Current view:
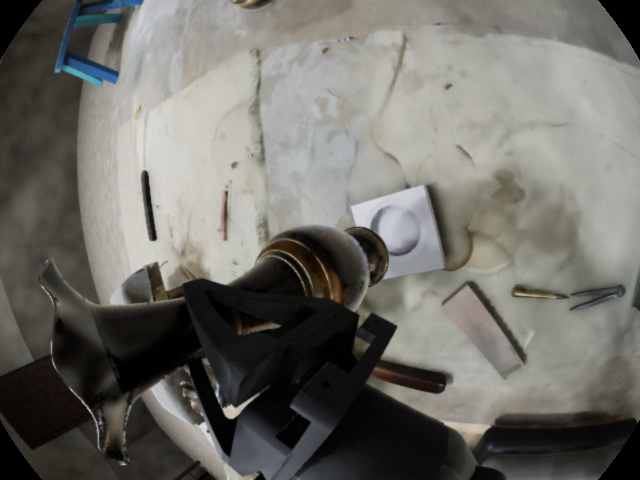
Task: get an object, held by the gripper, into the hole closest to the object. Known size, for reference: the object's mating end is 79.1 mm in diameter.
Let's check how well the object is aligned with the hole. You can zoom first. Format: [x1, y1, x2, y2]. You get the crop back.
[150, 130, 470, 450]
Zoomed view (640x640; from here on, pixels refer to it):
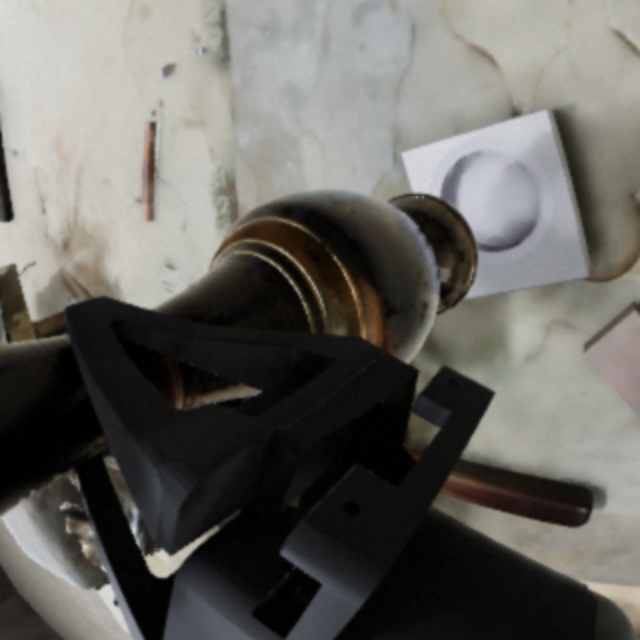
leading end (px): (420, 254)
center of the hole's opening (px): (489, 201)
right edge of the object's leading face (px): (478, 264)
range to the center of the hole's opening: 40.3 cm
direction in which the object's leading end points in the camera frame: [0.54, -0.12, 0.83]
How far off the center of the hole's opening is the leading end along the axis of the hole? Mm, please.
Hard to tell at this size: roughly 67 to 109 mm. A closer look would settle it.
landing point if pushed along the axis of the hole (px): (460, 221)
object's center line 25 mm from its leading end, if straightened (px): (405, 266)
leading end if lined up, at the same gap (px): (456, 230)
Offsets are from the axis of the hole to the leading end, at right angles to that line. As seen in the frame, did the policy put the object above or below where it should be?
Below
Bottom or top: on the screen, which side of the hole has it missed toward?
bottom
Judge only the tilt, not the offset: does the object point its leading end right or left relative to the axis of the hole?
right
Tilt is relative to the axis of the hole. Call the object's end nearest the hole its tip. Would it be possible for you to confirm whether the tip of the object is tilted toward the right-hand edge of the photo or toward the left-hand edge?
It is tilted toward the right-hand edge.
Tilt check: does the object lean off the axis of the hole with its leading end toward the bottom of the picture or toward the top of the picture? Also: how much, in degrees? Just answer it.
5.1° down
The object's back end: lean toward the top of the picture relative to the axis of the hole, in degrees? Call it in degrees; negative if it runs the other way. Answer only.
5.1
